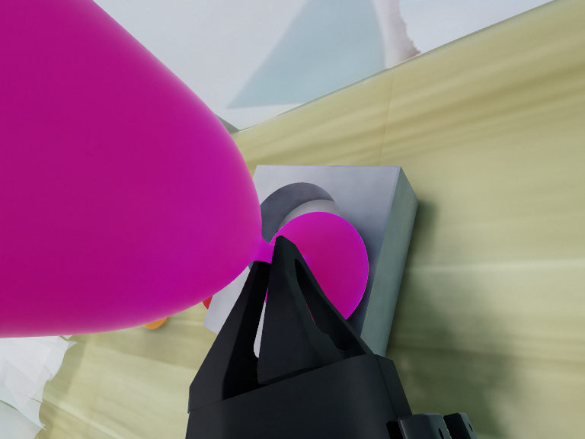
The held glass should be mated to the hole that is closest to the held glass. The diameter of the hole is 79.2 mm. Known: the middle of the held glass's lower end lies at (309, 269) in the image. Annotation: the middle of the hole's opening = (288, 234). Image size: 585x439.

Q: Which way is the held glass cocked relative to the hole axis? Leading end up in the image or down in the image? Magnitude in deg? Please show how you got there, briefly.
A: Leading end at (309, 269)
50 mm back along its center line: (259, 250)
If it were straight, that would be at (259, 250)
The difference has a component of 0.5 px up in the image
At about 2.06 px/mm, that's 0.5 / 2.06 = 0.2 mm
Its rear end leans asin(0.2 / 50) = 0° that way
=> 0°

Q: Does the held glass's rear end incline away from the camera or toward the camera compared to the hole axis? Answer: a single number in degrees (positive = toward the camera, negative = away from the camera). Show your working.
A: Leading end at (309, 269)
50 mm back along its center line: (259, 250)
If it were straight, that would be at (259, 250)
The difference has a component of 0.2 px away from the camera
At about 1.52 px/mm, that's 0.2 / 1.52 = 0.1 mm
Its rear end leans asin(0.1 / 50) = 0° that way
=> 0

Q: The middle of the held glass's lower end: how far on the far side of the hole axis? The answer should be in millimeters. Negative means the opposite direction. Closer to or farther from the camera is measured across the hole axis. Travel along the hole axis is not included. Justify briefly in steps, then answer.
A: Leading end at (309, 269), hole at (288, 234)
Gap along the axis ≈ 1.2 mm
Pushed straight in, it lands at (310, 269)
Its miss has a component of 34.4 px toward the camera
Scale that way ≈ 1.24 px/mm
Offset = 34.4 / 1.24 = 27.7 mm
=> -27.7
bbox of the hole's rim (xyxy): [245, 182, 341, 293]
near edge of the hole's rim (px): (335, 253)
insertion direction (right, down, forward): [0.54, 0.32, 0.78]
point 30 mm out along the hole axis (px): (261, 221)
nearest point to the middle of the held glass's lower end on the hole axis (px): (287, 234)
